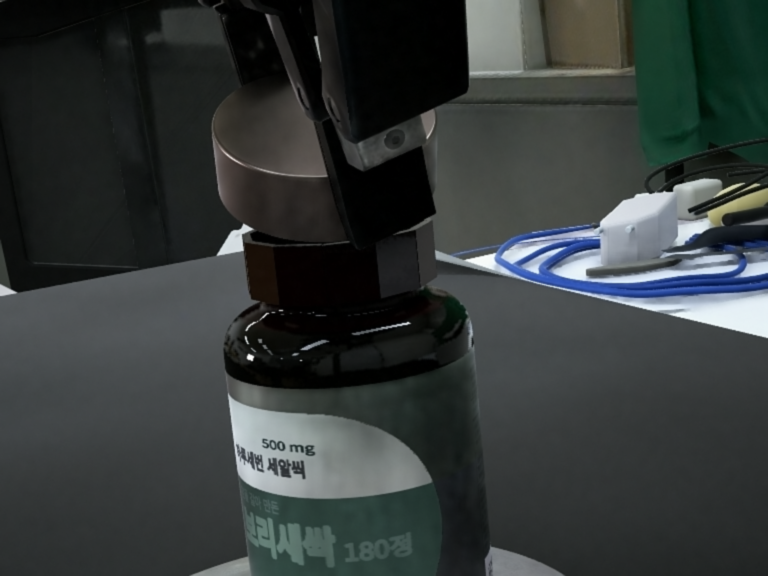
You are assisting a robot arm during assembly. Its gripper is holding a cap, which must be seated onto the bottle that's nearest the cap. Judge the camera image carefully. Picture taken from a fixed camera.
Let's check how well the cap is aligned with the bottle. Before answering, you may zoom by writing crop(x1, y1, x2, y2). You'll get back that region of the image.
crop(180, 0, 560, 380)
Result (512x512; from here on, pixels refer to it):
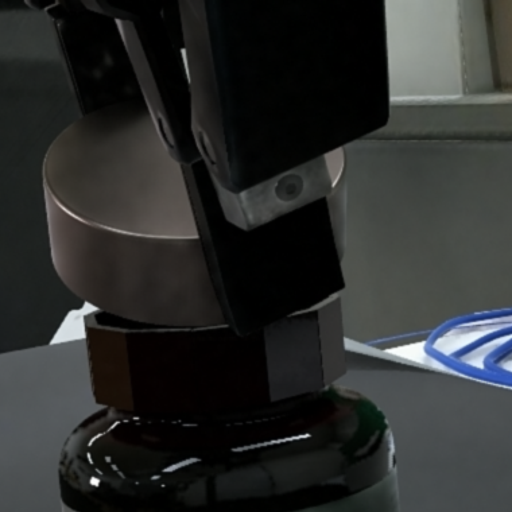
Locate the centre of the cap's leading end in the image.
[199, 243]
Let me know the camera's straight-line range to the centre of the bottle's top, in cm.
35.2 cm
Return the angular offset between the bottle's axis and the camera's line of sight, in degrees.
81
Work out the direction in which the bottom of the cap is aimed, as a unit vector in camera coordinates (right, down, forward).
[0.02, 0.80, 0.60]
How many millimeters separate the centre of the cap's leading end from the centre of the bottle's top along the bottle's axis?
11.9 mm
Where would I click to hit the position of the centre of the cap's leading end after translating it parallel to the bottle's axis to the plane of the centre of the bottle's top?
[205, 306]
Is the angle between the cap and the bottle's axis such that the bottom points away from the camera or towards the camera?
away
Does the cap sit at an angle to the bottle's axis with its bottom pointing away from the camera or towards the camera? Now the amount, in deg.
25° away
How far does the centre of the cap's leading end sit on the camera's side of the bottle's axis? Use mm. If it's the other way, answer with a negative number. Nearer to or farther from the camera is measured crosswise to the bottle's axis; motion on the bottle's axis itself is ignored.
-0.1
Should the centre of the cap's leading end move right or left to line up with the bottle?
right
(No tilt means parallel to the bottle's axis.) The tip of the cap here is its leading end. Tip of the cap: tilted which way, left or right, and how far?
3° to the left
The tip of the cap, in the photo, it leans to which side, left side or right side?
left
